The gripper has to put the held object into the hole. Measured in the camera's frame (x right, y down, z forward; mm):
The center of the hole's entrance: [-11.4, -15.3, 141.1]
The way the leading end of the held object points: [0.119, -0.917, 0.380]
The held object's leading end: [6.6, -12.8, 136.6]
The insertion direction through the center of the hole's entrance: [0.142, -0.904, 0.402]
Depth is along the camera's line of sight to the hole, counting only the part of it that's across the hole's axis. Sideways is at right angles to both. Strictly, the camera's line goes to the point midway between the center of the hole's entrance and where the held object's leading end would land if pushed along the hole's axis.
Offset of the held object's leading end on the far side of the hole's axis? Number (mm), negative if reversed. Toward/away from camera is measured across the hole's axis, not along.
-4.9
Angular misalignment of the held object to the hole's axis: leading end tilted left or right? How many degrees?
left, 1°
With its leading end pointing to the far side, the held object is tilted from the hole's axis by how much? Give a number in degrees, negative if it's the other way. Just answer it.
-1
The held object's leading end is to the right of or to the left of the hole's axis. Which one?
right
